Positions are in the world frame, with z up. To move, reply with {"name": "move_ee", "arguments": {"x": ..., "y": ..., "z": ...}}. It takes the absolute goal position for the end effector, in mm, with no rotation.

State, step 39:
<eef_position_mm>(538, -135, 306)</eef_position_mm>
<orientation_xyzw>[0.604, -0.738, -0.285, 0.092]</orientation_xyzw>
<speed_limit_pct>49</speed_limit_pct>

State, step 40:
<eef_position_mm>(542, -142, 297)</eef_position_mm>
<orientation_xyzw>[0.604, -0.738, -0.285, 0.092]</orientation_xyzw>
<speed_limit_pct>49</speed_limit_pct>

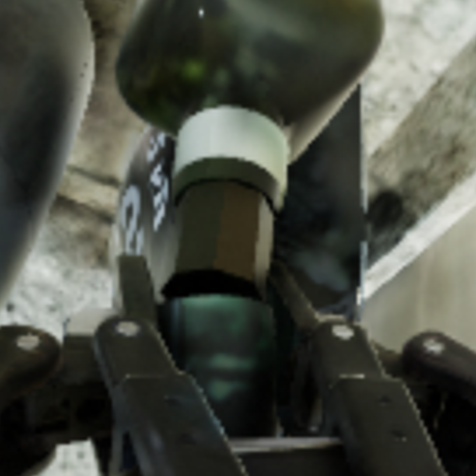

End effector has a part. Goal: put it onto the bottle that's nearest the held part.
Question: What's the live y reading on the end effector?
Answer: -142
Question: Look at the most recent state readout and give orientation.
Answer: [0.604, -0.738, -0.285, 0.092]
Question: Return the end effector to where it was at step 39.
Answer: {"name": "move_ee", "arguments": {"x": 538, "y": -135, "z": 306}}
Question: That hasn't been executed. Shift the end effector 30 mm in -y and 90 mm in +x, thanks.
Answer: {"name": "move_ee", "arguments": {"x": 632, "y": -172, "z": 297}}
